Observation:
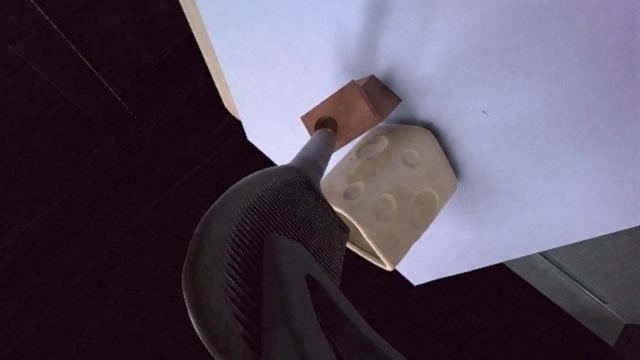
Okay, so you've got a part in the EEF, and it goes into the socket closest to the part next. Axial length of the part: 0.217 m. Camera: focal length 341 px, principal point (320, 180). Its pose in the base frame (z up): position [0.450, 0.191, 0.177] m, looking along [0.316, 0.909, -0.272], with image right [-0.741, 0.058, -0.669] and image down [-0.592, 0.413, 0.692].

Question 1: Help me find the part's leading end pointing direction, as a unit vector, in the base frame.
[0.37, 0.74, -0.56]
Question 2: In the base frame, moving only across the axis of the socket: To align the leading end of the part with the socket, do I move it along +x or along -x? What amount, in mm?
+x, 9.7 mm
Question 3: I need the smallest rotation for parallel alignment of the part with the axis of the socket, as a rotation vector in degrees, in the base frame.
[5, 10, 17]
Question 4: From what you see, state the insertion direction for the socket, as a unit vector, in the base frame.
[0.03, 0.85, -0.53]
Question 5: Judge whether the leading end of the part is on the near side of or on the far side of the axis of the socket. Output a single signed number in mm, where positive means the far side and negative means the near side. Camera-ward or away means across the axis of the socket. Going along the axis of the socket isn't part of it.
-7.0
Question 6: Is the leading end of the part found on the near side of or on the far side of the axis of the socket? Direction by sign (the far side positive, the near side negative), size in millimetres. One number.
-7.0
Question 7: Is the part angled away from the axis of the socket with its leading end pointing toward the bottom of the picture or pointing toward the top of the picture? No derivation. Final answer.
up
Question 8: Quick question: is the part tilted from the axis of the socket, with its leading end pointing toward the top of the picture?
yes
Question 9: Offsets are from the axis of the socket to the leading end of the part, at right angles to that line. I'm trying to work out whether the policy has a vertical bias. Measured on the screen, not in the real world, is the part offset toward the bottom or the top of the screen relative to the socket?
Bottom
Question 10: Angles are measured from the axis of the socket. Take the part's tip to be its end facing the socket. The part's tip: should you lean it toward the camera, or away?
toward
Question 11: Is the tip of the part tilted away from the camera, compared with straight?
Yes
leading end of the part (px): (325, 139)
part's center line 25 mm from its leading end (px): (320, 146)
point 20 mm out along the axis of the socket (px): (316, 125)
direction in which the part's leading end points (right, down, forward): [0.15, -0.31, 0.94]
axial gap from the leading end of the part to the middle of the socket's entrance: 13.3 mm
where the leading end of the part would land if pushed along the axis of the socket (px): (330, 140)
